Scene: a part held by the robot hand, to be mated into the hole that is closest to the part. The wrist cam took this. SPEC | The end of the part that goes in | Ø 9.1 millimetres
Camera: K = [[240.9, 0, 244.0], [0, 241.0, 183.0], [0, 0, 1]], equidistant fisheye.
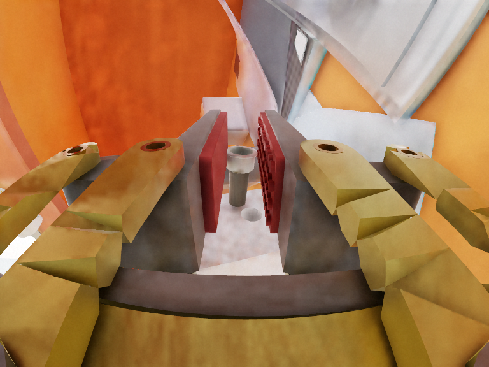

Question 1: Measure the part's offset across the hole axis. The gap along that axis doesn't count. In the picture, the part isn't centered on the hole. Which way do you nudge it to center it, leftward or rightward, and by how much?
Rightward, 7.7 mm
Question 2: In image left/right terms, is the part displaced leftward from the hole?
Yes
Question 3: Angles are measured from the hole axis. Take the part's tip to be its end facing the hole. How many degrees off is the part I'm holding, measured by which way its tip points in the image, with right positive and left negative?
2°
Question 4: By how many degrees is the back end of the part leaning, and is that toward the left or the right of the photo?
2°, toward the left.
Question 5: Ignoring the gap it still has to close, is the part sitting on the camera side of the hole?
No
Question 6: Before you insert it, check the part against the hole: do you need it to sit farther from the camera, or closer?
Closer
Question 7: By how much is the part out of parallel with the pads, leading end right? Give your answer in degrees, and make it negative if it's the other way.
-4
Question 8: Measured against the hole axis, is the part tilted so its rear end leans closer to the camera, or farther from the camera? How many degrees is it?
farther, 7°
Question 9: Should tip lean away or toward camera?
away
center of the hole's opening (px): [251, 214]
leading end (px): [237, 203]
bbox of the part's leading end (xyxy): [228, 199, 245, 207]
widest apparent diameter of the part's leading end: 17 px
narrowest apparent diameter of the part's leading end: 9 px
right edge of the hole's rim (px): [262, 215]
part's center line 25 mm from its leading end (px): [240, 155]
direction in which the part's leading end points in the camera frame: [-0.08, 0.89, 0.45]
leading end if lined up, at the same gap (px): [251, 212]
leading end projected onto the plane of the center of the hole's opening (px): [236, 204]
